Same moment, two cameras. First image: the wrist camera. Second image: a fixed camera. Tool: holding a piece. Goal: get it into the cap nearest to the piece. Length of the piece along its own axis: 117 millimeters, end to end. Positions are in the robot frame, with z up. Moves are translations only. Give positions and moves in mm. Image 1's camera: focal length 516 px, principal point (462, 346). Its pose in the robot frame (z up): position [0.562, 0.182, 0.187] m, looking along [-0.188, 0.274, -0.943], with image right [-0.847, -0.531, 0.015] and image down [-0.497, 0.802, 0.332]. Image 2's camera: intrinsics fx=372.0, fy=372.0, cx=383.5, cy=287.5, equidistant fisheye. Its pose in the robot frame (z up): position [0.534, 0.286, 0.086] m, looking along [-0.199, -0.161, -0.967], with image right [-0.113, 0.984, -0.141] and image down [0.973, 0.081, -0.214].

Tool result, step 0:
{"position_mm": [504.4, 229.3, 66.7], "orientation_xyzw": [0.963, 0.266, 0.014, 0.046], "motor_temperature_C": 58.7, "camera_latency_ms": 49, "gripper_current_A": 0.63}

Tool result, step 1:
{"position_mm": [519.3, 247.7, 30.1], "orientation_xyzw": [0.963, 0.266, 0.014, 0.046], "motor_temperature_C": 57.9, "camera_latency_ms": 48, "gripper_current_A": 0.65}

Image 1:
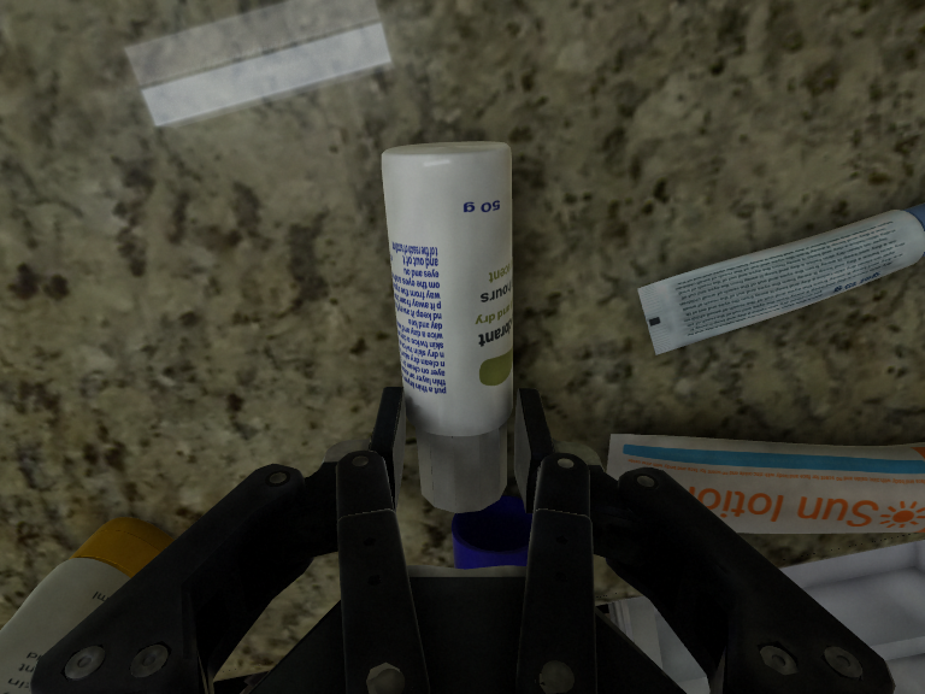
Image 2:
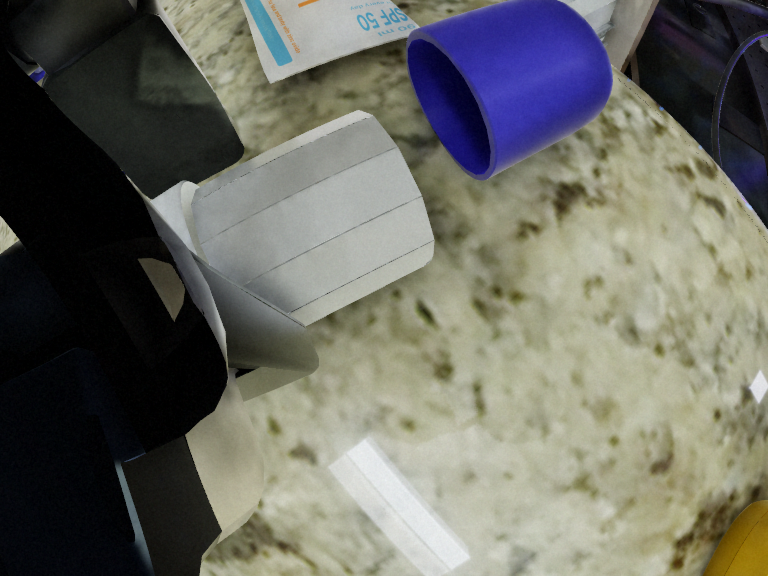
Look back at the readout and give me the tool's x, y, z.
[519.3, 247.7, 30.1]

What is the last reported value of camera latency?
48 ms

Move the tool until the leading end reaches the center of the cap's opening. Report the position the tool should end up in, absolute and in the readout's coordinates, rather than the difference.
[496.9, 257.3, 27.8]

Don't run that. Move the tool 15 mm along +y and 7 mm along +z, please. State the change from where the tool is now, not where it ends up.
[0.0, 15.0, 7.0]
